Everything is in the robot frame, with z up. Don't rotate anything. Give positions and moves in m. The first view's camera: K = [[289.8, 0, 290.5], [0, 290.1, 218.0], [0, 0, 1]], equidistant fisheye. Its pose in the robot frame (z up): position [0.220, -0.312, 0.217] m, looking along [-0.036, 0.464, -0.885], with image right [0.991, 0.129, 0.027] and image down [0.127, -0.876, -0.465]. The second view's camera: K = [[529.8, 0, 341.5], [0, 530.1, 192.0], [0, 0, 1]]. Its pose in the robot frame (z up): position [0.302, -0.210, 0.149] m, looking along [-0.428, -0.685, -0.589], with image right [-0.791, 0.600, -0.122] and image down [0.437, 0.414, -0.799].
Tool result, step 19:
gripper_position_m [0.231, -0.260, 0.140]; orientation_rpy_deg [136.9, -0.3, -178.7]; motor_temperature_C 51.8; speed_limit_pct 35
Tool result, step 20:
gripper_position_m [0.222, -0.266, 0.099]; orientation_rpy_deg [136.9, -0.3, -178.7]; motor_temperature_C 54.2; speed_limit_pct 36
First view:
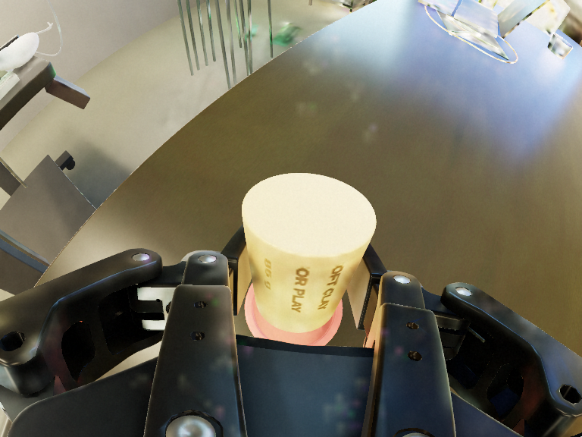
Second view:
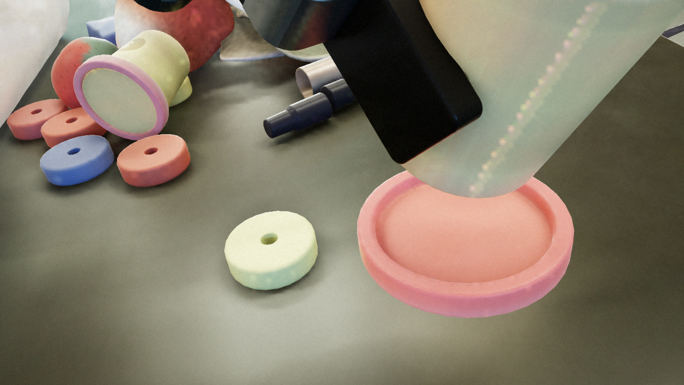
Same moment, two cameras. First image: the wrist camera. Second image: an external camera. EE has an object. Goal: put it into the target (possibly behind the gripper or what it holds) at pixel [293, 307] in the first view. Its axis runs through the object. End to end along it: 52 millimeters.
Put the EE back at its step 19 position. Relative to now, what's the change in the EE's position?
[0.009, 0.006, 0.041]

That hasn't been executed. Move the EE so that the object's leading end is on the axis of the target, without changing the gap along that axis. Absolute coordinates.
[0.222, -0.266, 0.099]
